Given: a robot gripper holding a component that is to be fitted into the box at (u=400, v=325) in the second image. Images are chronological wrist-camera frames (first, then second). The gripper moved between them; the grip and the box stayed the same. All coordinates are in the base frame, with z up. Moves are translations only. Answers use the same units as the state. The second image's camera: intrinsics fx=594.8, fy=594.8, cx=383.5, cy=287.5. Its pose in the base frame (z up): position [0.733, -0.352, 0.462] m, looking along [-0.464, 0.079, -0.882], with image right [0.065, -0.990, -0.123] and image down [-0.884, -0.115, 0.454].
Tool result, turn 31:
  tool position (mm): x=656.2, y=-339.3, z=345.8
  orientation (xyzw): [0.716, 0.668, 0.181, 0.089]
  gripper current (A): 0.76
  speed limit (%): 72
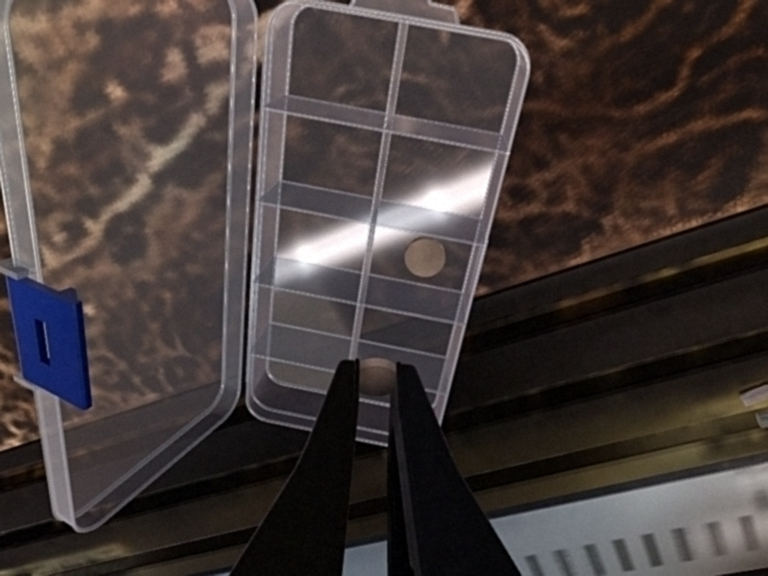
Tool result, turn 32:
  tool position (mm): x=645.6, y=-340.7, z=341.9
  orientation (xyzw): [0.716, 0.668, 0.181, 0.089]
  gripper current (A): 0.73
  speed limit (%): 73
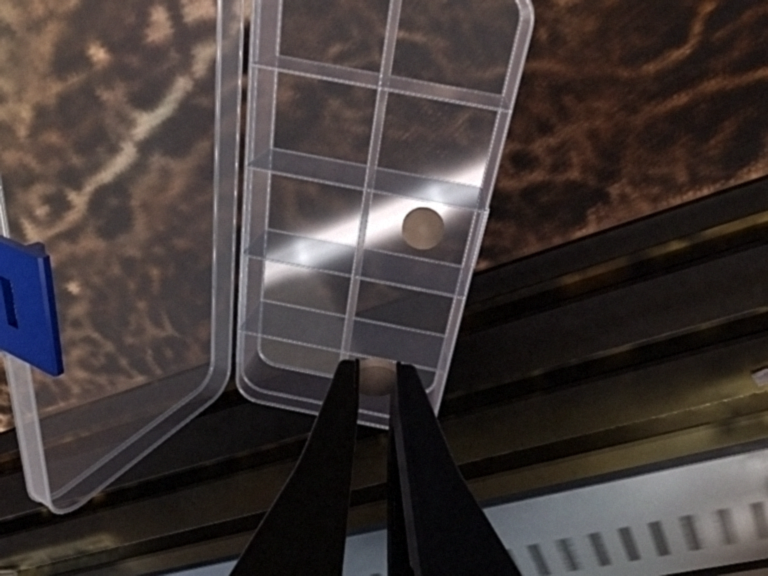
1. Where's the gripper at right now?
x=645.6, y=-340.7, z=341.9
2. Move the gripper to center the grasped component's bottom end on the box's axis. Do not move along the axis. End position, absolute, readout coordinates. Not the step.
x=645.7, y=-344.7, z=341.9
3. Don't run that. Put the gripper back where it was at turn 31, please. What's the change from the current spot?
x=10.6, y=1.4, z=3.9
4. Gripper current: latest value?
0.73 A
